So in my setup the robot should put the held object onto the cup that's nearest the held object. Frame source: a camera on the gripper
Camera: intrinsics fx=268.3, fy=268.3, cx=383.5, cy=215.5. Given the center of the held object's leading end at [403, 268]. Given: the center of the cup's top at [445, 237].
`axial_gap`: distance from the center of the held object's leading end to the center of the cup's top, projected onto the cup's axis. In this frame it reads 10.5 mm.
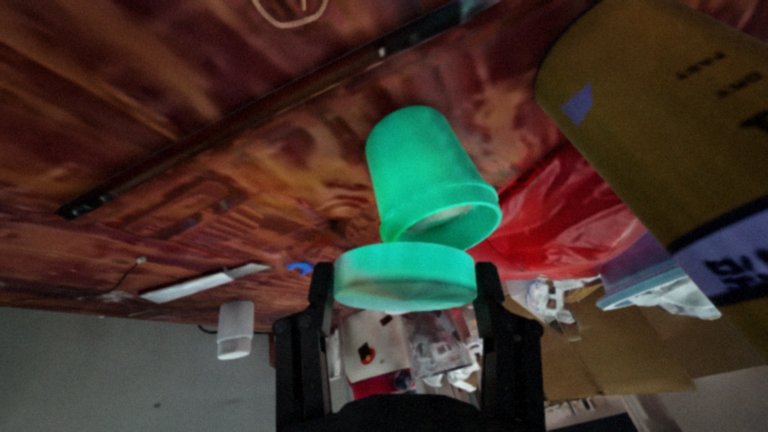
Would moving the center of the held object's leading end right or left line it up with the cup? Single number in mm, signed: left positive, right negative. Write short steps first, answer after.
Leading end at [403, 268], cup at [445, 237]
Gap along the axis ≈ 10.5 mm
Pushed straight on, it lands at [397, 248]
Its miss has a component of 48.5 px left
Scale that way ≈ 1.97 px/mm
Offset = 48.5 / 1.97 = 24.6 mm
Final answer: -24.6
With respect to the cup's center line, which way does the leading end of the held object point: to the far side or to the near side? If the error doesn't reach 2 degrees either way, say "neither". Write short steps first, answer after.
Leading end at [403, 268]
10 mm back along its center line: [403, 288]
If it were straight, that would be at [409, 287]
The difference has a component of 0.1 px to the far side
At about 0.66 px/mm, that's 0.1 / 0.66 = 0.2 mm
Its tail end leans asin(0.2 / 10) = 1° that way, so its leading end points to the near side
Final answer: neither
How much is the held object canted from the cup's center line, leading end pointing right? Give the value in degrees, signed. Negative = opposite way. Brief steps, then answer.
Leading end at [403, 268]
10 mm back along its center line: [403, 288]
If it were straight, that would be at [409, 287]
The difference has a component of 5.3 px left
At about 2.12 px/mm, that's 5.3 / 2.12 = 2.5 mm
Its tail end leans asin(2.5 / 10) = 14° that way, so its leading end points right
Final answer: 14
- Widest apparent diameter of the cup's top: 119 px
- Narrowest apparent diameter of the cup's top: 49 px
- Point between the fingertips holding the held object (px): [403, 265]
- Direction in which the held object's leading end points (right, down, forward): [0.01, -0.88, 0.47]
